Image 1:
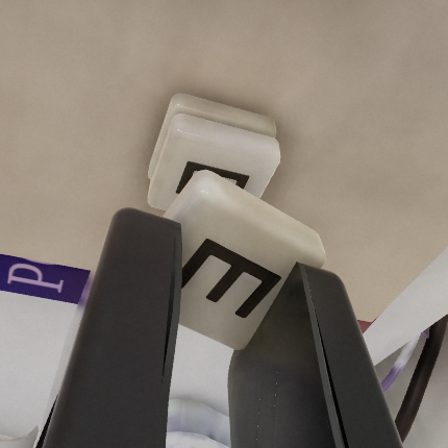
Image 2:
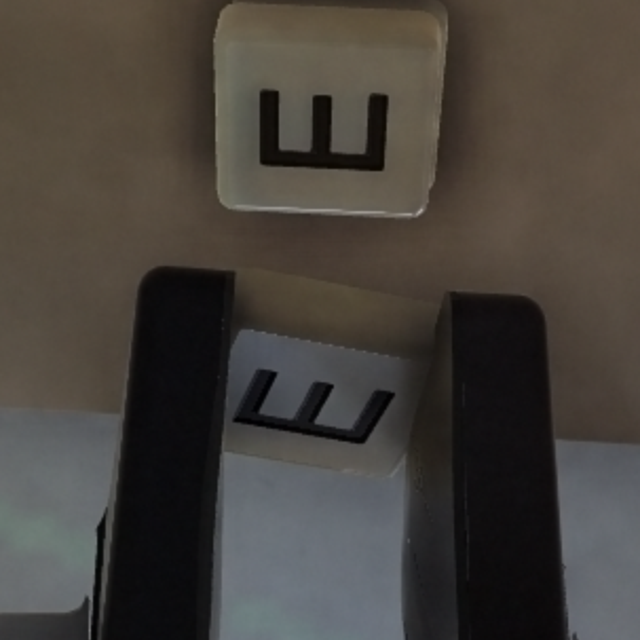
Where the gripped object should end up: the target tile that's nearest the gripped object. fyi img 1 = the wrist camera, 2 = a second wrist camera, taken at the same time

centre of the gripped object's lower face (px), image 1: (221, 253)
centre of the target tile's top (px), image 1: (211, 184)
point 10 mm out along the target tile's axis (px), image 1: (210, 228)
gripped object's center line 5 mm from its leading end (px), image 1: (223, 279)
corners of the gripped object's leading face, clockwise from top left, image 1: (200, 163), (324, 234), (239, 327), (120, 271)
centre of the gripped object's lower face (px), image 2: (318, 354)
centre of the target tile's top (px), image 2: (323, 130)
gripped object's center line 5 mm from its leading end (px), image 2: (317, 406)
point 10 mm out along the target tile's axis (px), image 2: (317, 197)
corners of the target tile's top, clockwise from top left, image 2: (211, 28), (443, 39), (427, 225), (215, 214)
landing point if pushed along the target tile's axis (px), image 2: (330, 203)
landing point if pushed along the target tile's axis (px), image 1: (221, 150)

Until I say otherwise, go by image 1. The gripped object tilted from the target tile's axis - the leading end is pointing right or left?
left

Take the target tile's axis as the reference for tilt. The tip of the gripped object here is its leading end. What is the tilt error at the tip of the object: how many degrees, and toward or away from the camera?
14° away from the camera

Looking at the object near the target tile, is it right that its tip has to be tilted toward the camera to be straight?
Yes

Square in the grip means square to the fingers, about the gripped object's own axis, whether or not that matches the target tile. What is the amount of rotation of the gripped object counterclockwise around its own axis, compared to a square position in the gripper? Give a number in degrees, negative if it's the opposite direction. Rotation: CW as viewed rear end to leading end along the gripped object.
-12

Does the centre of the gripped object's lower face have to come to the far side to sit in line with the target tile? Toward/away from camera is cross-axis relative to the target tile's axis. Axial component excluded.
yes

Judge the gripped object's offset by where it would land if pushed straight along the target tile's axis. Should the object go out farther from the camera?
Yes

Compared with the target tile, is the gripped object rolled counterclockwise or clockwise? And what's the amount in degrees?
16 degrees clockwise

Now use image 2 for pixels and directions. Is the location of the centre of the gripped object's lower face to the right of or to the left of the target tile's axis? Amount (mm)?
1.2 mm right

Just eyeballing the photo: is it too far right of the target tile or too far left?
It's too far right.

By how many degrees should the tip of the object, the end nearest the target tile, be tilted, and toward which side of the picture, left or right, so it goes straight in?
3° to the right

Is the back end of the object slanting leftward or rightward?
It slants rightward.

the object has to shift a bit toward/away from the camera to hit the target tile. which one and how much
toward, 7.8 mm
